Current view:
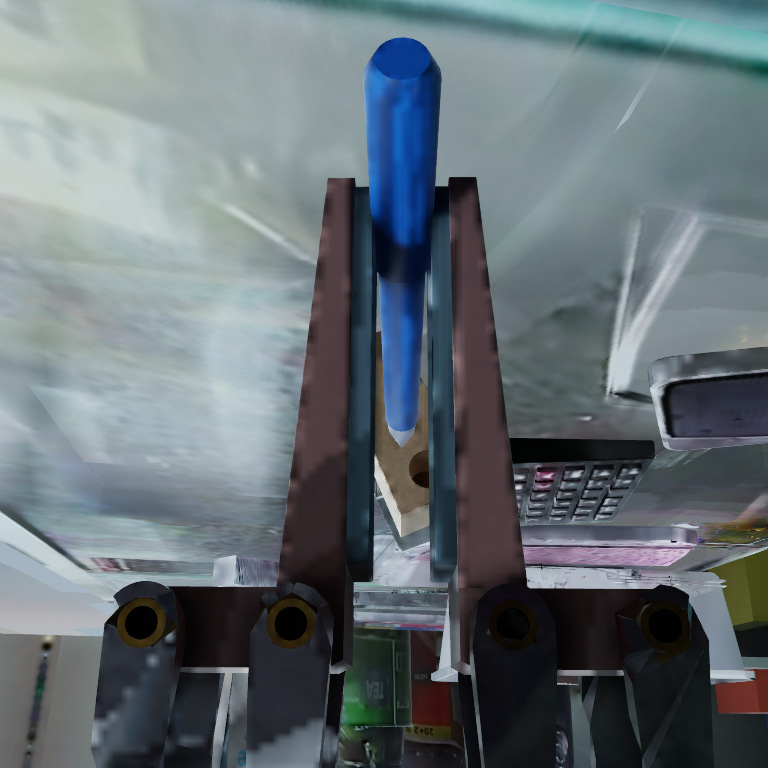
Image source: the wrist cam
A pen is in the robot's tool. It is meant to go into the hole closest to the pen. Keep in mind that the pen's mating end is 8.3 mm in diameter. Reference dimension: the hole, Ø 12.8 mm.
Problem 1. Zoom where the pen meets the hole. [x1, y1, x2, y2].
[320, 390, 470, 540]
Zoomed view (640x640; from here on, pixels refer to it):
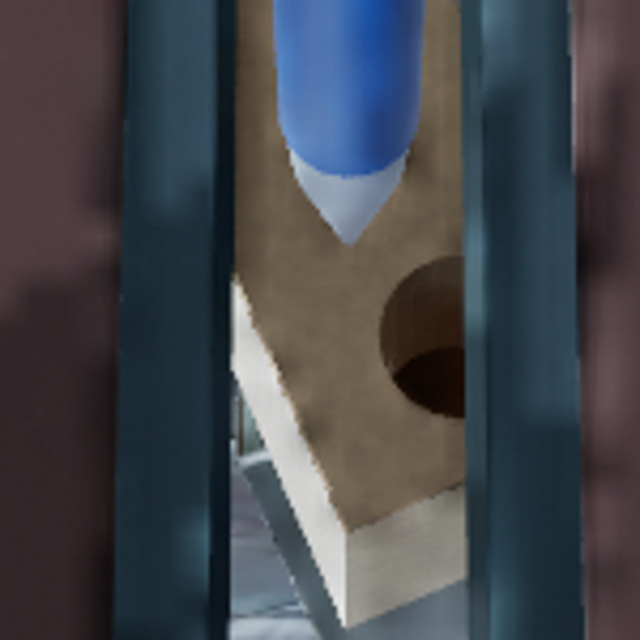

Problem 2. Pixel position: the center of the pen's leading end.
(349, 238)

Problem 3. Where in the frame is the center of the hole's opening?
(463, 336)

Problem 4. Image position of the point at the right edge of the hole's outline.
(549, 341)

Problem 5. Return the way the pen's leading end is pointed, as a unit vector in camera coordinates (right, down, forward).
[0.02, 0.41, 0.91]

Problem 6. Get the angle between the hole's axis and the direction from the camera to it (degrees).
17°

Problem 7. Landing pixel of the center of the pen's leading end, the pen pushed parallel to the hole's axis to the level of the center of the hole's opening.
(349, 398)

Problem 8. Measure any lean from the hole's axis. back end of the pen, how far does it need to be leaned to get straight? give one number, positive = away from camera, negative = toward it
-2°

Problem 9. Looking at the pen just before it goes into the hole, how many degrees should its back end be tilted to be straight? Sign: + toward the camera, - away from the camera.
+2°

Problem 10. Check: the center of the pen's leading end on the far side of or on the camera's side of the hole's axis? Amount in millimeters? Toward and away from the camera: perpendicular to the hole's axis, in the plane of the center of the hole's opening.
Camera's side, 5.3 mm

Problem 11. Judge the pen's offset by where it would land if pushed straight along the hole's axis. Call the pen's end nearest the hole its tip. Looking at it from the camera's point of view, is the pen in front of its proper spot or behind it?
front

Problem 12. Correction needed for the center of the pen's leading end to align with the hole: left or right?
Right

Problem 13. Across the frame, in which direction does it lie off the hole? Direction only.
left
